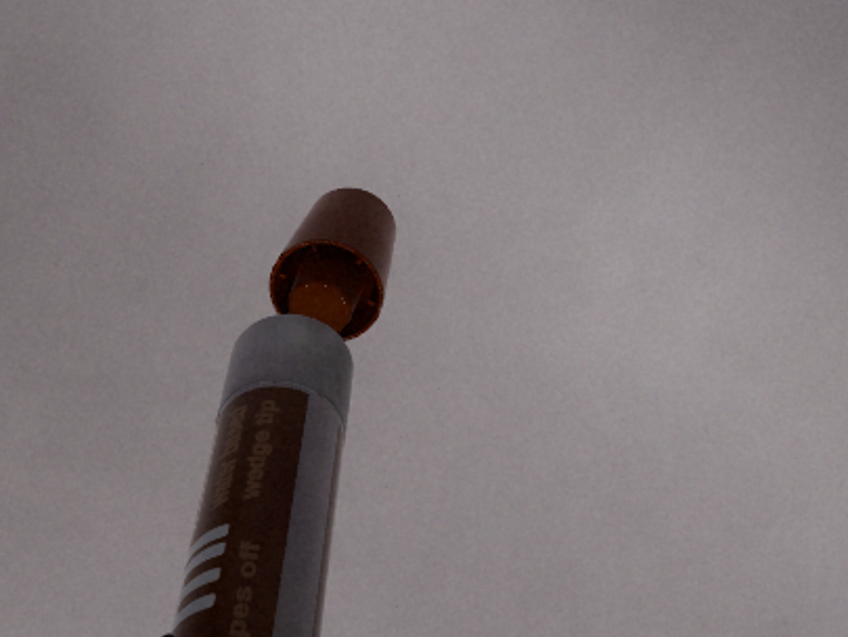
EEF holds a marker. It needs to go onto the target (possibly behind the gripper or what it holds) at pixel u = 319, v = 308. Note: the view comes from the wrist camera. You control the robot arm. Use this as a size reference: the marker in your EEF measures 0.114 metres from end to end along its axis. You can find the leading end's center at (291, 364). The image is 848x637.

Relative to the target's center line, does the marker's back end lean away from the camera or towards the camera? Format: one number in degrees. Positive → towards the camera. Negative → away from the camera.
-1.5
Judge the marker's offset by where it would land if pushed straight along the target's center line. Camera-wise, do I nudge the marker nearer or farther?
farther
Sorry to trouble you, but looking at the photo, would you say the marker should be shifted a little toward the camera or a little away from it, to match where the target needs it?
away
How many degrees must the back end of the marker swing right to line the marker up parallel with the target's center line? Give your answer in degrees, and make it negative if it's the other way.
-7.1
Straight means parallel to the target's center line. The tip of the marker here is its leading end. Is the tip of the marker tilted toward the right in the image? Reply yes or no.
no
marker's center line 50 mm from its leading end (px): (250, 605)
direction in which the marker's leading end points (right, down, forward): [0.15, -0.60, 0.79]
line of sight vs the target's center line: 31.0 degrees
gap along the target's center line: 21.6 mm
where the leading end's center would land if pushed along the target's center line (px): (321, 292)
